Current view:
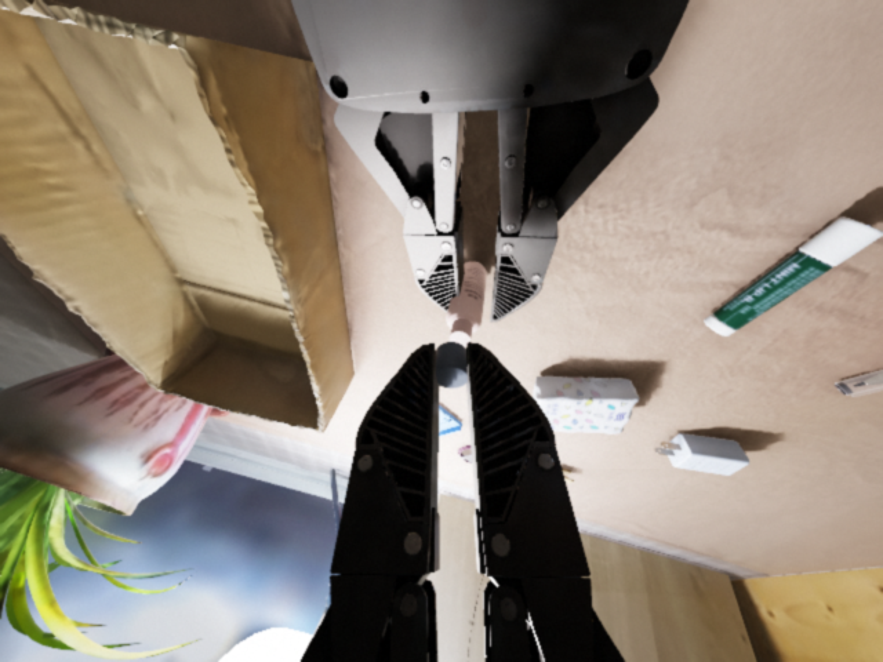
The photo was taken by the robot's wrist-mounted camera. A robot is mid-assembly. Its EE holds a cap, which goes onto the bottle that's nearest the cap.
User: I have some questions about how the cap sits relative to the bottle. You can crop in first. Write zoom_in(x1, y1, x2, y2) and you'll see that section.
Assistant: zoom_in(370, 270, 510, 410)
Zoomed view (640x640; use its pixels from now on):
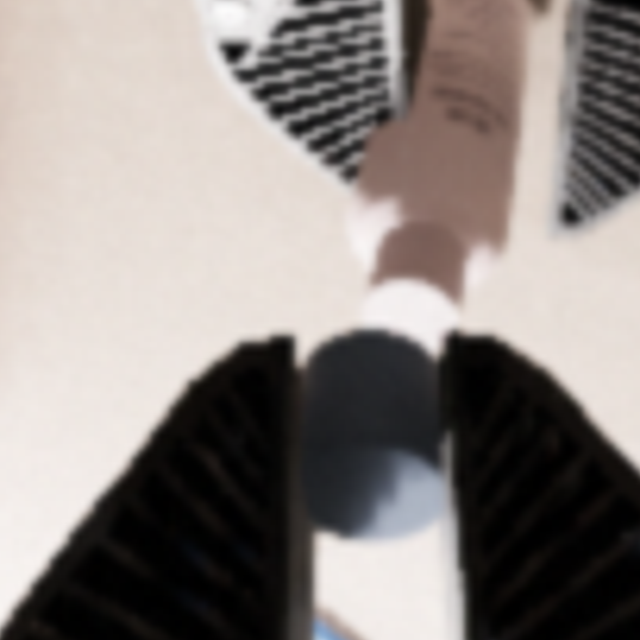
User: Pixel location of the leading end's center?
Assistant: (370, 379)
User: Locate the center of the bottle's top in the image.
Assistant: (409, 318)
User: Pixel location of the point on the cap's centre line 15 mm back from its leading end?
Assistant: (373, 496)
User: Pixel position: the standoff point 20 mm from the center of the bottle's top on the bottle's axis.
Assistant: (385, 448)
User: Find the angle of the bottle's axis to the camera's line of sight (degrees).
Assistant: 43°
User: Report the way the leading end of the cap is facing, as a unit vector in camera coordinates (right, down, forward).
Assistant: [0.01, -0.64, 0.77]
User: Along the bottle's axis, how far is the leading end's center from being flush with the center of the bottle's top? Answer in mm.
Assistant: 18.2 mm
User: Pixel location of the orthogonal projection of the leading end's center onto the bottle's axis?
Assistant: (387, 435)
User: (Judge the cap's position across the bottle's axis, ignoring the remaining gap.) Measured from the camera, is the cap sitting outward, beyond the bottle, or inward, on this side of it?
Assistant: Inward
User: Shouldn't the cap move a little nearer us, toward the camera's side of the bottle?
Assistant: No
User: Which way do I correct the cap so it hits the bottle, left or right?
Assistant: right
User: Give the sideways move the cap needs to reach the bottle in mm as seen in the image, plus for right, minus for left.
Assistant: +2.9 mm
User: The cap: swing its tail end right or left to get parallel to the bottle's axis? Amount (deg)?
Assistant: Left, 10°
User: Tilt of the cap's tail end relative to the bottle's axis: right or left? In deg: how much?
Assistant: Right, 10°
